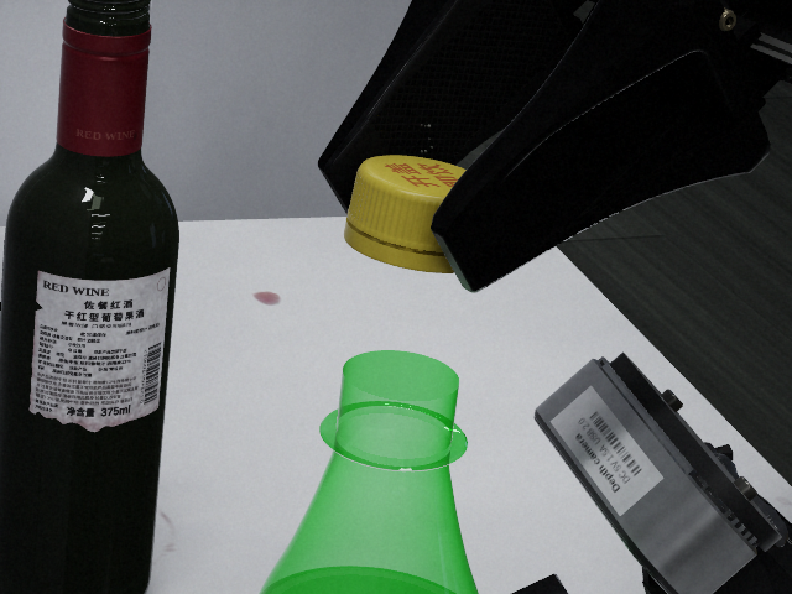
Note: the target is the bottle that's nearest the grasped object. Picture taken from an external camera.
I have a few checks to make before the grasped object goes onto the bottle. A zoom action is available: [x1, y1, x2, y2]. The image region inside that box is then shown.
[240, 160, 550, 470]
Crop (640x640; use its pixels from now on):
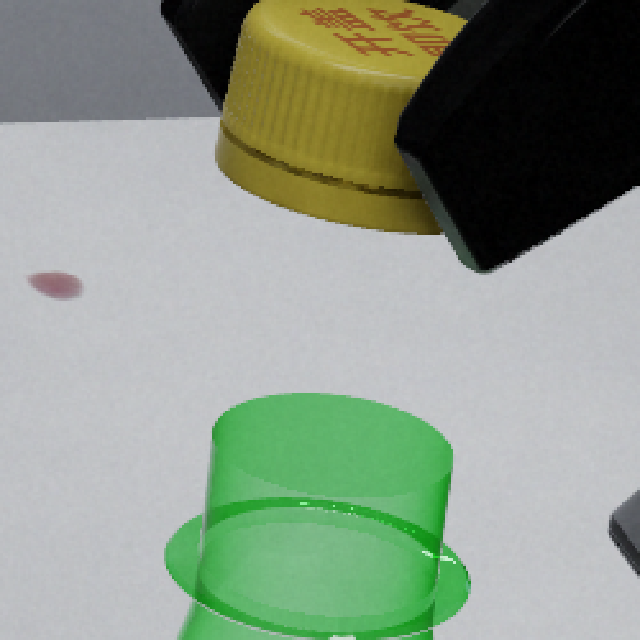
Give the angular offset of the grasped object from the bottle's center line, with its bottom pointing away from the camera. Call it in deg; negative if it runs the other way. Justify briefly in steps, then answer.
If it were straight, the grasped object would be seen about 68° from end-on
It's seen about 73° from end-on
Its top leans 73 - 68 = 5° further from the camera, so its bottom points nearer to the camera
Final answer: -5
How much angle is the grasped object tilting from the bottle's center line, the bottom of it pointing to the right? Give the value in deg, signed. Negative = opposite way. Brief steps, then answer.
Bottom at [357, 182]
10 mm back along its center line: [375, 93]
If it were straight, that would be at [367, 94]
The difference has a component of 7.1 px to the right
At about 9.59 px/mm, that's 7.1 / 9.59 = 0.7 mm
Its top leans asin(0.7 / 10) = 4° that way, so its bottom points to the left
Final answer: -4
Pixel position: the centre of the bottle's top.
[333, 444]
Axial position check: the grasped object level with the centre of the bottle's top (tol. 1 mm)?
No
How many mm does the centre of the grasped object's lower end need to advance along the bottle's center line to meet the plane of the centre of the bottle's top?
30.2 mm
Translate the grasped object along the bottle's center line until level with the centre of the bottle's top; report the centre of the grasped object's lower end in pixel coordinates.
[326, 442]
